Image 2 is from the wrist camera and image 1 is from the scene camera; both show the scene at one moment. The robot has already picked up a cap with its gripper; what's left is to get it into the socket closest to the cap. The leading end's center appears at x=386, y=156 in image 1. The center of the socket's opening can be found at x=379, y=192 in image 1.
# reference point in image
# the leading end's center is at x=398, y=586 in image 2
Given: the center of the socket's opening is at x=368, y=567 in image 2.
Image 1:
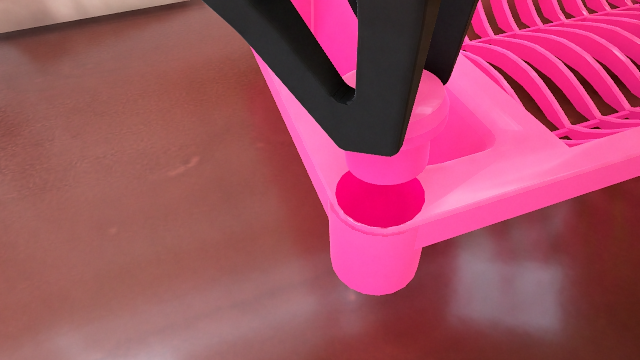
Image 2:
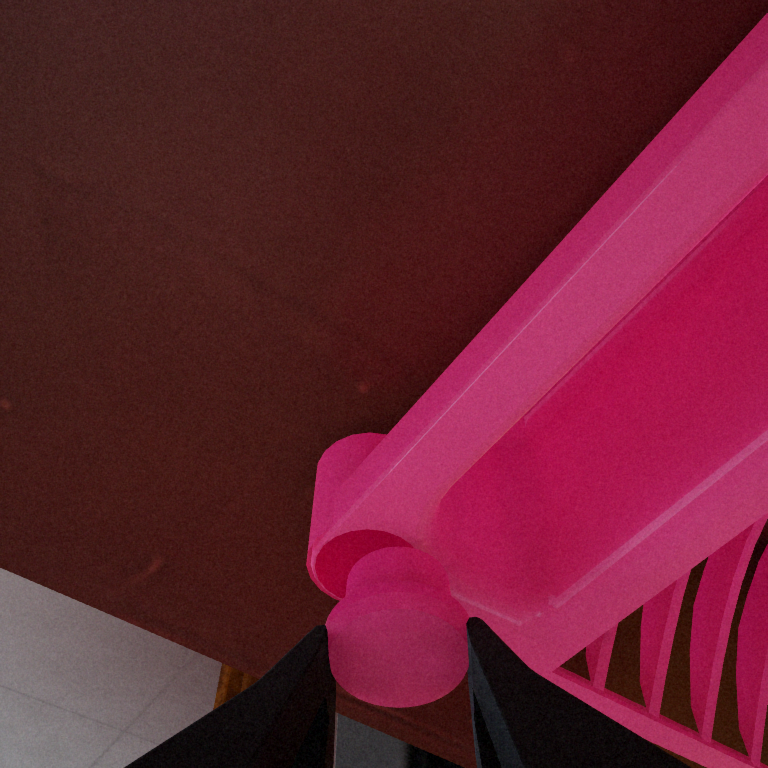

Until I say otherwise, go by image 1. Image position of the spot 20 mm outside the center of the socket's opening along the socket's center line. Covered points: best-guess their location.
x=384, y=136
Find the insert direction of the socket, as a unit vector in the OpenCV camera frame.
[0.04, 0.69, 0.72]
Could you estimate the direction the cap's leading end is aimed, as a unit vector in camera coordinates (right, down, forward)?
[0.12, 0.72, 0.68]
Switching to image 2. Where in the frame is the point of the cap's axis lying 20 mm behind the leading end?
x=398, y=660
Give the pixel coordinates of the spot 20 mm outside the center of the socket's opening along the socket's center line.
x=366, y=642
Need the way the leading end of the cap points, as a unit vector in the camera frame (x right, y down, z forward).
[0.01, -0.49, 0.87]
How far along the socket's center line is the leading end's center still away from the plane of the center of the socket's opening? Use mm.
7.2 mm
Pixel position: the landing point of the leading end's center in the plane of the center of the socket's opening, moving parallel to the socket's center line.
x=397, y=560
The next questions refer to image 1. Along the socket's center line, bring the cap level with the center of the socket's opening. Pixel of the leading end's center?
x=384, y=175
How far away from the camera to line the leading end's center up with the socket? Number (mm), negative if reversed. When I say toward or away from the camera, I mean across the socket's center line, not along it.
-6.8
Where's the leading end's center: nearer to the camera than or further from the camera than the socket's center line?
Further
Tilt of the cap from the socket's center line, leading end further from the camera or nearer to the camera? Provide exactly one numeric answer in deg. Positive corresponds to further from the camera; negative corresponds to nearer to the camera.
-2
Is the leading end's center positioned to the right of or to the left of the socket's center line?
Right
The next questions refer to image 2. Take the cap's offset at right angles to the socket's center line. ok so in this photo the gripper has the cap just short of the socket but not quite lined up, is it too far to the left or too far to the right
too far to the right
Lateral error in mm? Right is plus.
6.5 mm
